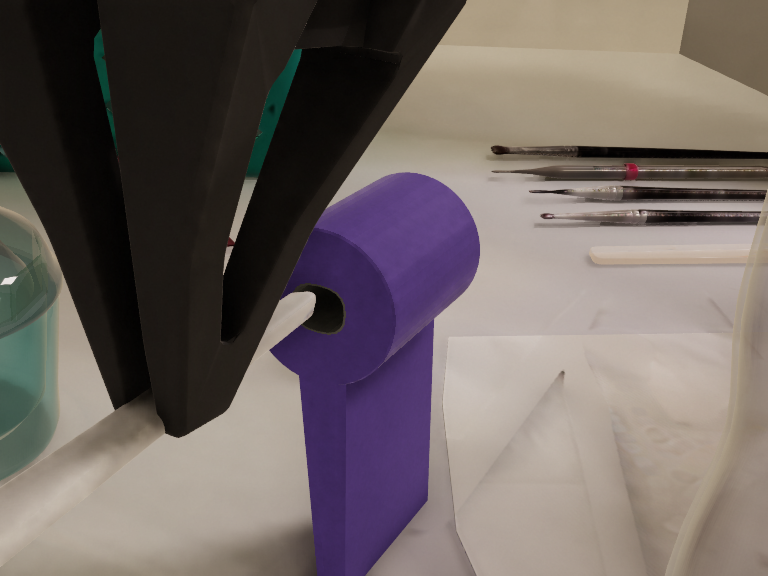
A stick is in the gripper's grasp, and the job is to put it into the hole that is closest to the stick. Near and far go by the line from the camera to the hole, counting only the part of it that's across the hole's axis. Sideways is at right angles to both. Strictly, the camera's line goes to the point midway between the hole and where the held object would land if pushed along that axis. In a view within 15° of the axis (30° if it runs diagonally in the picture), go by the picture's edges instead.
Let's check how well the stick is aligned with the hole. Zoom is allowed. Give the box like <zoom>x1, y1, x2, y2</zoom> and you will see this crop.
<zoom>250, 220, 430, 400</zoom>
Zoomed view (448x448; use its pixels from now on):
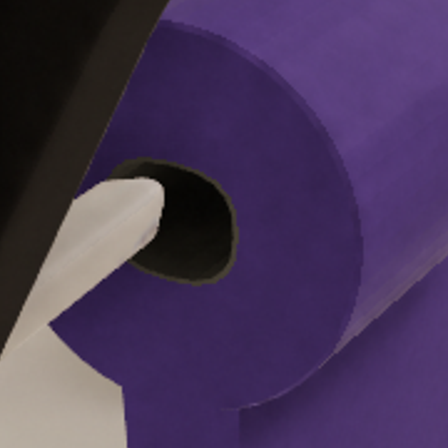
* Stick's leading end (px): (149, 193)
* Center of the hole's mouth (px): (170, 221)
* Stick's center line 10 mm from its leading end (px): (82, 243)
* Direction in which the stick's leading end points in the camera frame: [0.43, -0.35, 0.83]
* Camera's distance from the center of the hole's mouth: 22.5 cm
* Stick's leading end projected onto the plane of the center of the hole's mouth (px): (210, 152)
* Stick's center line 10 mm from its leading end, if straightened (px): (82, 239)

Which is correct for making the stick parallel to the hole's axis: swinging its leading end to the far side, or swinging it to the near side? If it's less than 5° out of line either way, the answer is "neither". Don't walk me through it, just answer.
neither

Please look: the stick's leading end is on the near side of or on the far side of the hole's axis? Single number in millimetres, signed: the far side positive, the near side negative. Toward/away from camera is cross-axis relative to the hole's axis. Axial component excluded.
-7

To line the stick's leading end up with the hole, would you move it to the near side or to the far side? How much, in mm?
7 mm to the far side

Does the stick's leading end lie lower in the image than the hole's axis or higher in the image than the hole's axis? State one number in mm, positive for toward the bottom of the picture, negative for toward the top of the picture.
-3

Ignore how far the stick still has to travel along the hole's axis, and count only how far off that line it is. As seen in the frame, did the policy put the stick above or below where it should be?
Above
